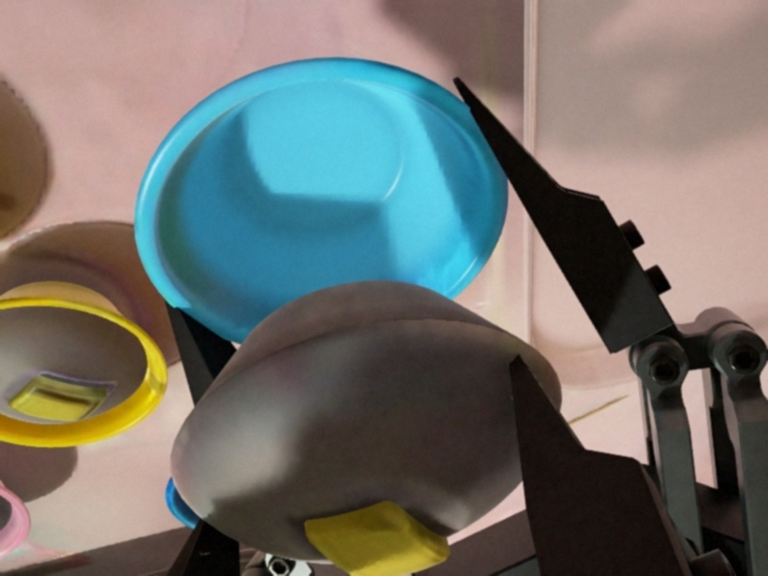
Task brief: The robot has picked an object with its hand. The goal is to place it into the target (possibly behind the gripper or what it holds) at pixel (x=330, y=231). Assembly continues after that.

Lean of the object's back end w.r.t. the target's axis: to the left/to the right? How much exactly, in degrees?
right, 0.2 degrees
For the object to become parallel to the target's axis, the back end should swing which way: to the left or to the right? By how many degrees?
left, 0.2 degrees
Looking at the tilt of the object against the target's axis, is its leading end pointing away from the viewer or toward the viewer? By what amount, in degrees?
toward, 3.7 degrees
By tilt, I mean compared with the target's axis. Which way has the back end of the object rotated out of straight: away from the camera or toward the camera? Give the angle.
Away from the camera, 3.7°
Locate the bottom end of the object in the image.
(354, 355)
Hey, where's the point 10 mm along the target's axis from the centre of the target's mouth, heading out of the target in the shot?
(337, 264)
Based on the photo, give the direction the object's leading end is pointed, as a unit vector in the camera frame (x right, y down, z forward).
[-0.20, -0.74, 0.64]
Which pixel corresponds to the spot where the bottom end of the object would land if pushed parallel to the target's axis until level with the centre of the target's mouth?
(327, 231)
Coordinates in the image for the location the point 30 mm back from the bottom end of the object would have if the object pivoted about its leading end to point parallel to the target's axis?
(387, 507)
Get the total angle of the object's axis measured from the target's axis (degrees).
3.7 degrees
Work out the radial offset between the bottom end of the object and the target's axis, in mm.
0.6 mm
